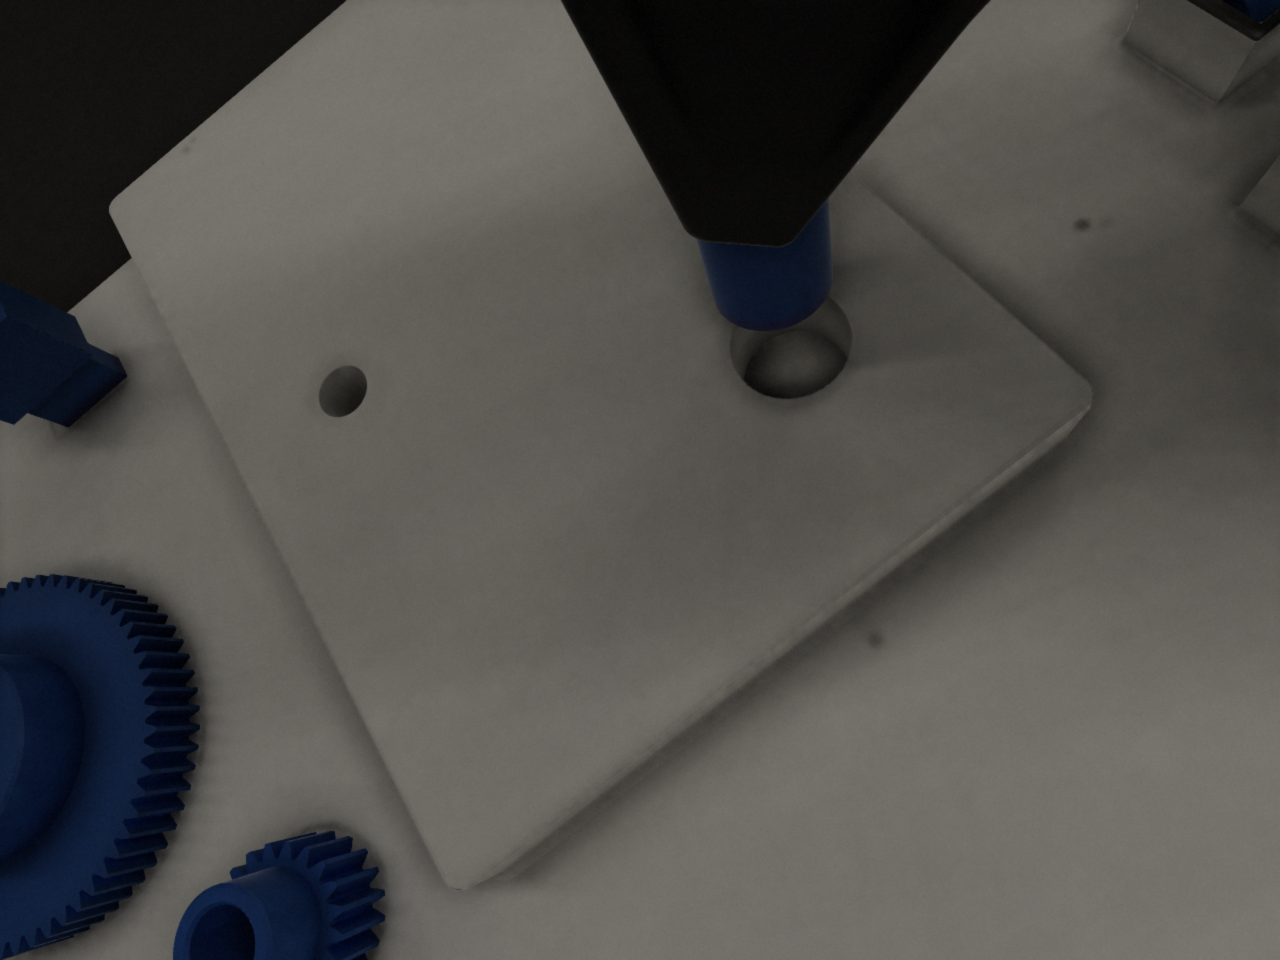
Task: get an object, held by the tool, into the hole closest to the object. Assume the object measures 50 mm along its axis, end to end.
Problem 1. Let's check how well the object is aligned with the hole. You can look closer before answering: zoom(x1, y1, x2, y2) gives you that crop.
zoom(630, 210, 920, 500)
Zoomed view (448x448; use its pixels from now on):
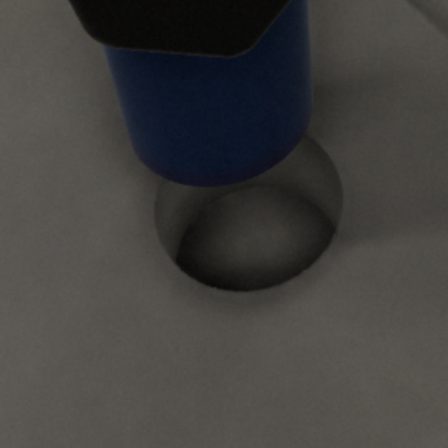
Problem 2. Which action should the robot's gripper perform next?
Swing the object's rear end 8.6° toward the viewer, pivoting on its lower end. Move the object 0.9 mm to the right and 5.0 mm toward the viewer. Then push it straight in.
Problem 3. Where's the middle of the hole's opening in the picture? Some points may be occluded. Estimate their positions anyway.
[246, 204]
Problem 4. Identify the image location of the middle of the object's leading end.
[218, 112]
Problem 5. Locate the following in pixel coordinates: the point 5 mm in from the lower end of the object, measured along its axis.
[211, 74]
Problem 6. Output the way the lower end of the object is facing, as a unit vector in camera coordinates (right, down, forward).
[0.27, 0.40, 0.88]
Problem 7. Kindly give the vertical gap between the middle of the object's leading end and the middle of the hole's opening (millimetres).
8.4
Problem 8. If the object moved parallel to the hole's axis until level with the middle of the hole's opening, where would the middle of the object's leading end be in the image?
[227, 158]
